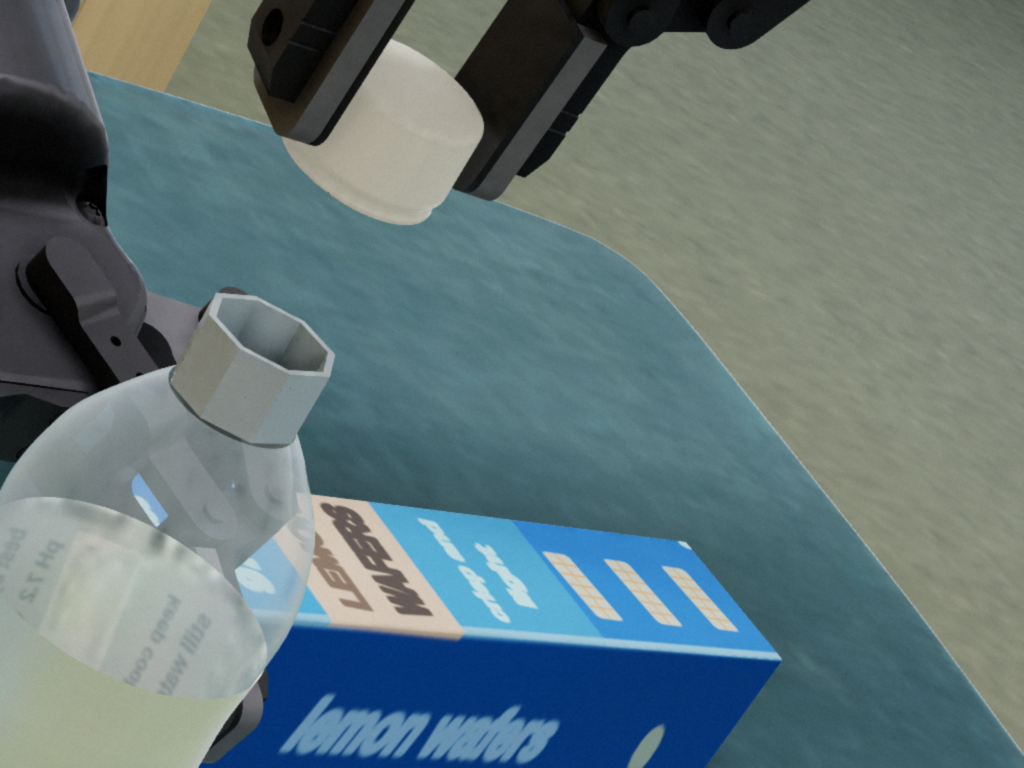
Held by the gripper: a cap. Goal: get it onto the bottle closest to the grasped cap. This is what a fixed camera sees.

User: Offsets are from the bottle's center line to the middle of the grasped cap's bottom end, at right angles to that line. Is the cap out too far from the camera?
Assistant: Yes
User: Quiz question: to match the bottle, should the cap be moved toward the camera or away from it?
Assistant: Toward it
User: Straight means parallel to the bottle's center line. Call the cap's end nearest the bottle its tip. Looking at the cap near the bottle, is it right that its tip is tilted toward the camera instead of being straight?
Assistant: No
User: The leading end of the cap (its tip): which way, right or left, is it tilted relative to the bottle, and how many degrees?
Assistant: Left, 3.7°
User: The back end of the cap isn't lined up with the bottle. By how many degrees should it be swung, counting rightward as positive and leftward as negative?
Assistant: -3.7°
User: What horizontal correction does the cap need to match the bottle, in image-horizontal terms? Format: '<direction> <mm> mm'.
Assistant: right 2 mm
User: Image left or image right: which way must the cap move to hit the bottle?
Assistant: Image right
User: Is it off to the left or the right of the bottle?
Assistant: left
